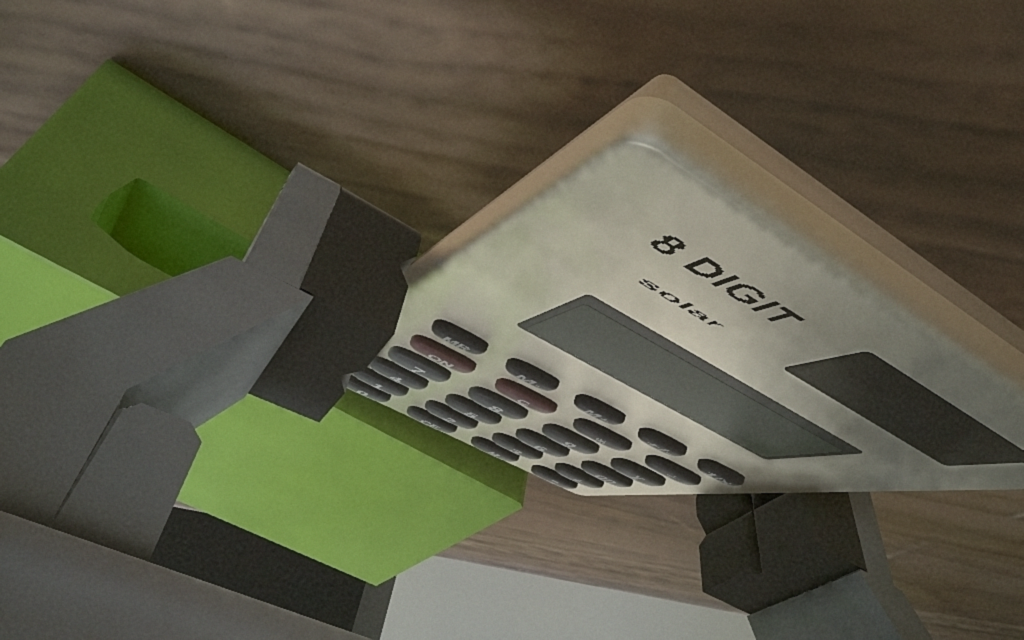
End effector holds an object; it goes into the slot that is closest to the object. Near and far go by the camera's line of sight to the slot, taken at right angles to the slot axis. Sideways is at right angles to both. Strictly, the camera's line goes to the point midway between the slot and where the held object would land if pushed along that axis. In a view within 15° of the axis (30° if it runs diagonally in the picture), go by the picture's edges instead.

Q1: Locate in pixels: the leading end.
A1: [449, 417]
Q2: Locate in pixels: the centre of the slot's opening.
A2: [281, 296]
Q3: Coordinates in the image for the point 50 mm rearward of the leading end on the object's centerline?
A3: [634, 378]
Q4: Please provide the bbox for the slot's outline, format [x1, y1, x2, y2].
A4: [91, 180, 430, 396]
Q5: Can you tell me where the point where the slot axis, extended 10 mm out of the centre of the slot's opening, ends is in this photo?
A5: [305, 265]
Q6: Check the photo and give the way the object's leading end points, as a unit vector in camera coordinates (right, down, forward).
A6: [-0.48, 0.19, 0.85]
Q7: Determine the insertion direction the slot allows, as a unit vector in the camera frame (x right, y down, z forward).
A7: [-0.59, 0.48, 0.65]
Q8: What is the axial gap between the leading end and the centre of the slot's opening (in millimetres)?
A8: 9.1 mm
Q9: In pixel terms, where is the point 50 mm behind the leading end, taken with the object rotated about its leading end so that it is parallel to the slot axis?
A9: [666, 258]
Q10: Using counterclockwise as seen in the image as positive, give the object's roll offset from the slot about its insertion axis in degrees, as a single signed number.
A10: 2
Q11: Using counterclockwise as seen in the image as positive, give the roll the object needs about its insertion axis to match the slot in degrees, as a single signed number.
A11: -2
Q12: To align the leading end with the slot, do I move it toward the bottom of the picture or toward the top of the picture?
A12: up
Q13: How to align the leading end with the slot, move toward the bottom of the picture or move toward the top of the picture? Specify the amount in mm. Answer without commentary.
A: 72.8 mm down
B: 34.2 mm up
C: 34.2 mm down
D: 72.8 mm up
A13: B
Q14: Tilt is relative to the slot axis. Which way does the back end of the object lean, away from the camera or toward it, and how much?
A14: Toward the camera, 20 degrees.
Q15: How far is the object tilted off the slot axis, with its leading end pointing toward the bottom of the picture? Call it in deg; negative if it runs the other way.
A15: -6
